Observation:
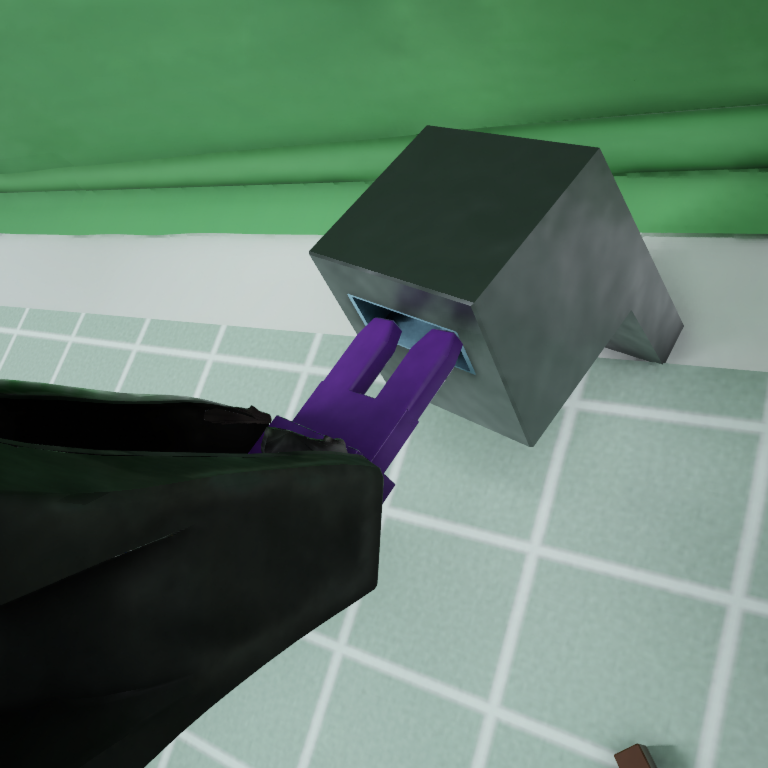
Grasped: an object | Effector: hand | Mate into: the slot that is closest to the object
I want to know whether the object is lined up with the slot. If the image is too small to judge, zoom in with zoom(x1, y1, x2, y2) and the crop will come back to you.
zoom(290, 170, 610, 490)
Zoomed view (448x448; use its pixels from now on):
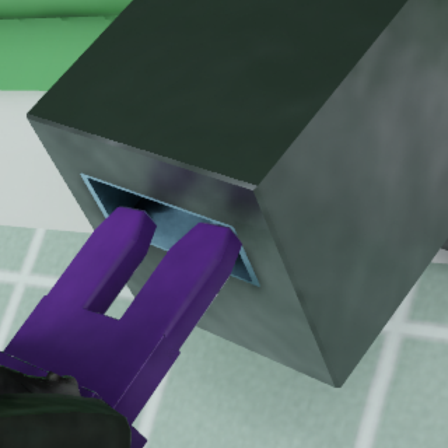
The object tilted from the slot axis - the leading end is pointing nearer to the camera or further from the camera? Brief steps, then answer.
Leading end at [179, 222]
20 mm back along its center line: [92, 343]
If it were straight, that would be at [85, 335]
The difference has a component of 2.7 px further from the camera
At about 2.07 px/mm, that's 2.7 / 2.07 = 1.3 mm
Its back end leans asin(1.3 / 20) = 4° that way, so its leading end points nearer to the camera
So: nearer
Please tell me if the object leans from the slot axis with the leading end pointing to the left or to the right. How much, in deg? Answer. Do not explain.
left, 4°
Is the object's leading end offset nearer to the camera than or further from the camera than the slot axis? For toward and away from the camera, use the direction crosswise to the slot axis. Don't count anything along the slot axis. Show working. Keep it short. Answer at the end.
Leading end at [179, 222], slot at [167, 228]
Gap along the axis ≈ 2.2 mm
Pushed straight in, it lands at [189, 209]
Its miss has a component of 28.1 px nearer to the camera
Scale that way ≈ 2.9 px/mm
Offset = 28.1 / 2.9 = 9.7 mm
So: nearer
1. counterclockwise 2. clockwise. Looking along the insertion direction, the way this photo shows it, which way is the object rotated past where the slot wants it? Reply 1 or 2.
1
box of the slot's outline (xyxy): [86, 177, 253, 282]
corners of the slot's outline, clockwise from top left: [86, 177], [227, 226], [253, 282], [116, 229]
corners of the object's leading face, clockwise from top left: [116, 201], [233, 224], [249, 244], [132, 220]
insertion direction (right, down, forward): [0.60, -0.73, 0.31]
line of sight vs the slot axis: 68°
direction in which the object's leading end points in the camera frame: [0.56, -0.79, 0.25]
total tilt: 6°
